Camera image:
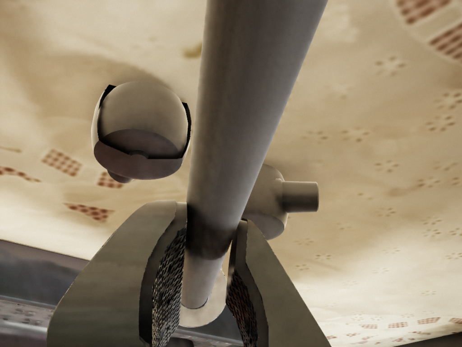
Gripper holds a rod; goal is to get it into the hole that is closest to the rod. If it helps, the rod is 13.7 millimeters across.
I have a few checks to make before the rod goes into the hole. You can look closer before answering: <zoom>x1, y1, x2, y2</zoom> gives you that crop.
<zoom>150, 247, 250, 347</zoom>
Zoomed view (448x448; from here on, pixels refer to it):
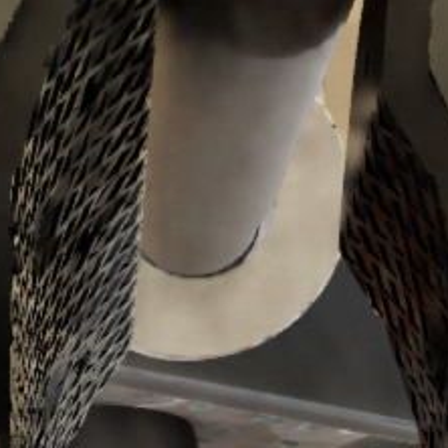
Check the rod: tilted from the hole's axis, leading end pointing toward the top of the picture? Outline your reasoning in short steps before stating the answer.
Leading end at (194, 208)
50 mm back along its center line: (224, 82)
If it were straight, that would be at (212, 165)
The difference has a component of 83.1 px toward the top of the picture
At about 13.38 px/mm, that's 83.1 / 13.38 = 6.2 mm
Its back end leans asin(6.2 / 50) = 7° that way, so its leading end points toward the bottom of the picture
So: no
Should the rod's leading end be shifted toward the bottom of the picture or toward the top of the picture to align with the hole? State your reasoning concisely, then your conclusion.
Leading end at (194, 208), hole at (196, 195)
Gap along the axis ≈ 19.7 mm
Pushed straight in, it lands at (188, 220)
Its miss has a component of 25.0 px toward the bottom of the picture
Scale that way ≈ 9.91 px/mm
Offset = 25.0 / 9.91 = 2.5 mm
So: up
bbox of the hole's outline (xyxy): [115, 113, 276, 278]
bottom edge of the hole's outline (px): (194, 278)
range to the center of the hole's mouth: 25.4 cm
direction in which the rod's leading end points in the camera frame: [-0.11, 0.40, 0.91]
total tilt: 7°
